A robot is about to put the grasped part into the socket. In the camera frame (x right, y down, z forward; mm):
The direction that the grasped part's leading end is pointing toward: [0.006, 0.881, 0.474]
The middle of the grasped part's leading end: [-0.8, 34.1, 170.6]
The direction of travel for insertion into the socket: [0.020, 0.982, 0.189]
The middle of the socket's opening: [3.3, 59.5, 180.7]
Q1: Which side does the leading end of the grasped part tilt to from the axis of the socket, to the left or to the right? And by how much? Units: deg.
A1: left, 1°

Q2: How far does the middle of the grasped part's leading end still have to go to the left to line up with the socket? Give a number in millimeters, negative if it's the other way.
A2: -3.6

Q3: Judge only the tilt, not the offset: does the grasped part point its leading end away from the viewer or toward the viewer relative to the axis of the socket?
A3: away

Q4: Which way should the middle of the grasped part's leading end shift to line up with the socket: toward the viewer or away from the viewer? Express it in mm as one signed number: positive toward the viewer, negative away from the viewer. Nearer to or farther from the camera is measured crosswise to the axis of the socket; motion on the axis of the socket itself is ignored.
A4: -5.1
